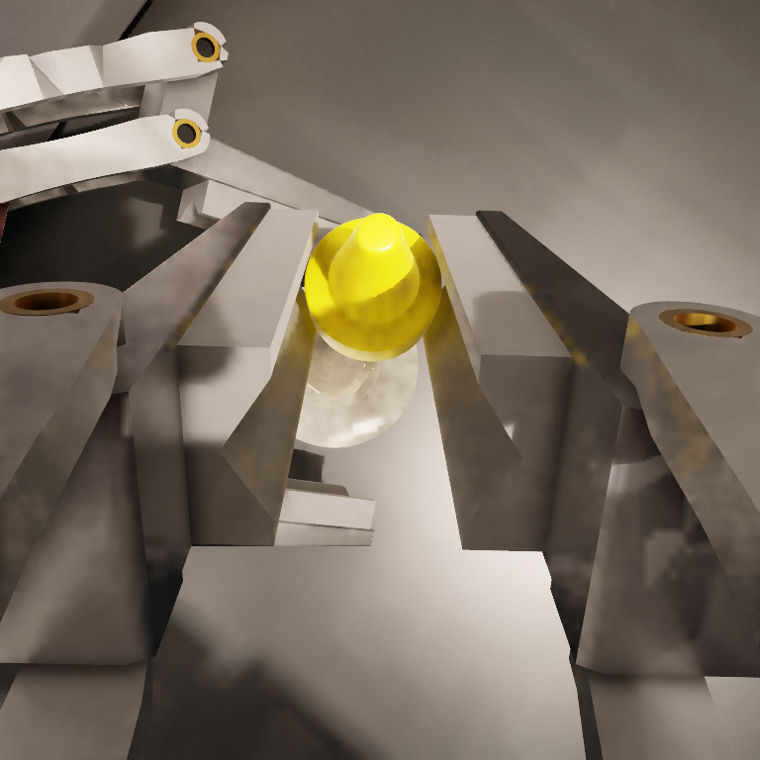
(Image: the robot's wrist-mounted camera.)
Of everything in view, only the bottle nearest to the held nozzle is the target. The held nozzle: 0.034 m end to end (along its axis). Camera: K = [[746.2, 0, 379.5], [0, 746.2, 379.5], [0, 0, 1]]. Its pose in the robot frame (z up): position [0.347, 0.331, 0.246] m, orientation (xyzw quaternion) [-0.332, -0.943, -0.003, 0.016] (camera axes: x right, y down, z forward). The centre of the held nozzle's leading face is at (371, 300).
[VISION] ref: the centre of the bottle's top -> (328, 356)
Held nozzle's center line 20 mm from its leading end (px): (375, 266)

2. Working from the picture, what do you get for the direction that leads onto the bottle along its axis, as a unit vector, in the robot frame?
[0.00, 0.00, -1.00]
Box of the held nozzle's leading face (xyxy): [308, 239, 434, 362]
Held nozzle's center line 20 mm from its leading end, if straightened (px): (374, 283)

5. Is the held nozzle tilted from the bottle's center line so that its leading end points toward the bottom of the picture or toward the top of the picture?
Down

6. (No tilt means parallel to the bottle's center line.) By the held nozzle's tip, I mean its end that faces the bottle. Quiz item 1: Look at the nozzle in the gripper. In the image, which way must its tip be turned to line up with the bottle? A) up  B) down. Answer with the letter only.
A
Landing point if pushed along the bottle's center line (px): (370, 303)
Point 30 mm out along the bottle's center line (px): (319, 347)

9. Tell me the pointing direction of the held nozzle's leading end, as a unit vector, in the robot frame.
[0.07, 0.09, -0.99]

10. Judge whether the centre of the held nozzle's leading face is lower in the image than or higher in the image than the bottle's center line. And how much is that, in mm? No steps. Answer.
8.8 mm higher

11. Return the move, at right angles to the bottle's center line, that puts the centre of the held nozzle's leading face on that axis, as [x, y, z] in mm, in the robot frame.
[11.0, 2.4, 0.0]
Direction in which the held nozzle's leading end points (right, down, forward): [-0.04, 0.12, 0.99]
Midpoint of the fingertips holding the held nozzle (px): (371, 274)
